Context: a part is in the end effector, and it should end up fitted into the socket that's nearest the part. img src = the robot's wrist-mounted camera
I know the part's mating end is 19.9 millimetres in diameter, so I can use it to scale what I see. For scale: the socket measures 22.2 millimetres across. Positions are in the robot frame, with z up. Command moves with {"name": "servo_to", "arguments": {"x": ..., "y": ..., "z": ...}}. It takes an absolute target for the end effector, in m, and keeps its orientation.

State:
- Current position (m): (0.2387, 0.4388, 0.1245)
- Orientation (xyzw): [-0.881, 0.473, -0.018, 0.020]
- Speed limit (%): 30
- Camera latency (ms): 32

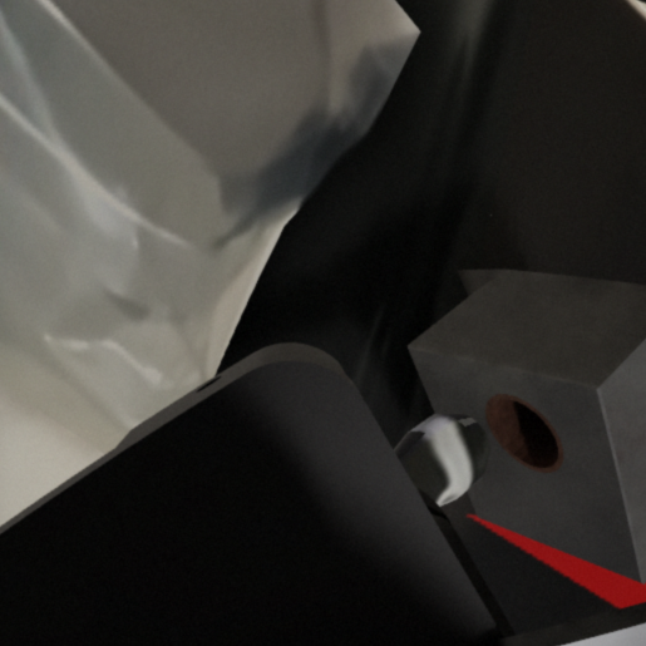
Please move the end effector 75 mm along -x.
{"name": "servo_to", "arguments": {"x": 0.1637, "y": 0.4388, "z": 0.1245}}
